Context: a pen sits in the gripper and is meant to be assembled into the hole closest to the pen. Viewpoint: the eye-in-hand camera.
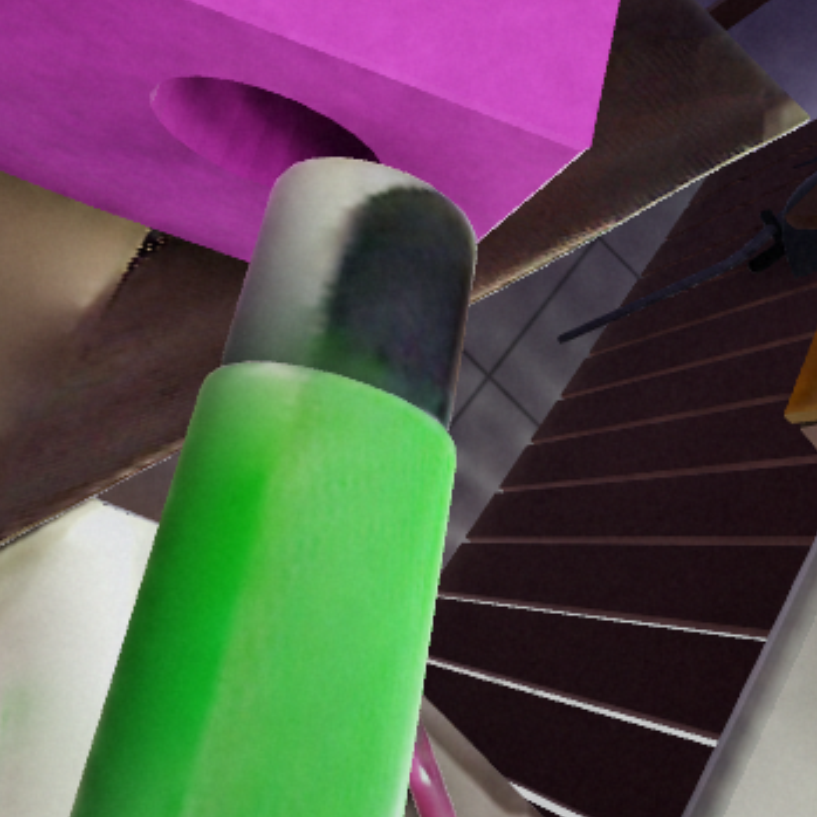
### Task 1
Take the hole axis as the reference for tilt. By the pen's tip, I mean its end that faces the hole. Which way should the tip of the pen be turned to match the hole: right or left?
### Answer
Right
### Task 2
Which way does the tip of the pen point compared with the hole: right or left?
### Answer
Left
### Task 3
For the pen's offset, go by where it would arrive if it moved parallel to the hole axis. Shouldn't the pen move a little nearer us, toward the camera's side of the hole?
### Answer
No
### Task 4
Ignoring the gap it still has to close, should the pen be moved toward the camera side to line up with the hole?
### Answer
No
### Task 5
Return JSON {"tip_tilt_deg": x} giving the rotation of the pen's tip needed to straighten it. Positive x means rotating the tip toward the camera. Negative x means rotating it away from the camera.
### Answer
{"tip_tilt_deg": 9}
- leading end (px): (379, 203)
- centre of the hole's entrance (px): (268, 143)
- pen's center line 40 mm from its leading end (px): (270, 686)
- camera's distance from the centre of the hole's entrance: 9.2 cm
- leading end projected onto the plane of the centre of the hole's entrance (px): (397, 139)
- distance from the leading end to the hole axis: 14.3 mm
